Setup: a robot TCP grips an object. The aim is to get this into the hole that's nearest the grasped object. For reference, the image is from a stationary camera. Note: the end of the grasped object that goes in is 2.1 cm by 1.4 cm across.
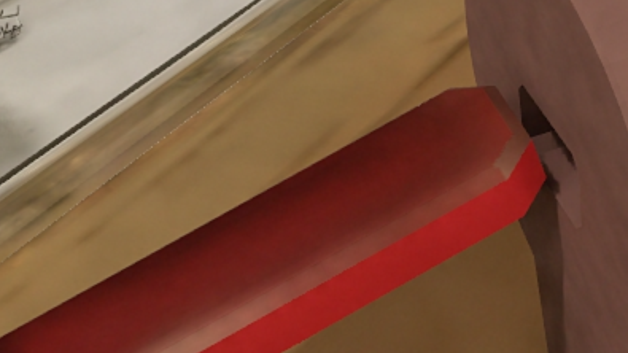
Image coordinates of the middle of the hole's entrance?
(549, 155)
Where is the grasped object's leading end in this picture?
(521, 131)
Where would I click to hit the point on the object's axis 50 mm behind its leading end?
(228, 292)
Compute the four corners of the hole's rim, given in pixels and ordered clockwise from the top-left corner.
(517, 77), (578, 162), (582, 237), (524, 150)
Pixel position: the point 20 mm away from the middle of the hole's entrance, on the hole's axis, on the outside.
(422, 198)
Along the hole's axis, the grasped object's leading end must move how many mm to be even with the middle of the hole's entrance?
2.2 mm
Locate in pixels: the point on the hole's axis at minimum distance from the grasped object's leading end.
(535, 160)
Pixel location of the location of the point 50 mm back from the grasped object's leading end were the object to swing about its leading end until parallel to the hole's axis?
(195, 238)
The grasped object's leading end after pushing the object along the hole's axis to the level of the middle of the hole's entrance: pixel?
(534, 127)
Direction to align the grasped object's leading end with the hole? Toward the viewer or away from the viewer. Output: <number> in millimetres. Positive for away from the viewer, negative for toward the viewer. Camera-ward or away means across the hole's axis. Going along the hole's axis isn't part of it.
-2.7
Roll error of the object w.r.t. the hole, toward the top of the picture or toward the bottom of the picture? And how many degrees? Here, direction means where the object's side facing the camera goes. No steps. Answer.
down, 8 deg
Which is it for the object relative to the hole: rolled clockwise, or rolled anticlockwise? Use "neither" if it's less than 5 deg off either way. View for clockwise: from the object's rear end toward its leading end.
clockwise
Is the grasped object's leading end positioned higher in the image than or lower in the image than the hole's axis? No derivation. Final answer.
higher
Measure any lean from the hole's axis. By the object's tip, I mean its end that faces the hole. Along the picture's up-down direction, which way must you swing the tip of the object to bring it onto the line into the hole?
Downward
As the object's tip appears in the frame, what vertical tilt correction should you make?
Tip tilted down
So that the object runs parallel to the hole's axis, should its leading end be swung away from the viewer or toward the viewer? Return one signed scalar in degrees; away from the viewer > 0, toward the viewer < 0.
9
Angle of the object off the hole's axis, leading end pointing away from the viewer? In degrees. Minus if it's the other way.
-9
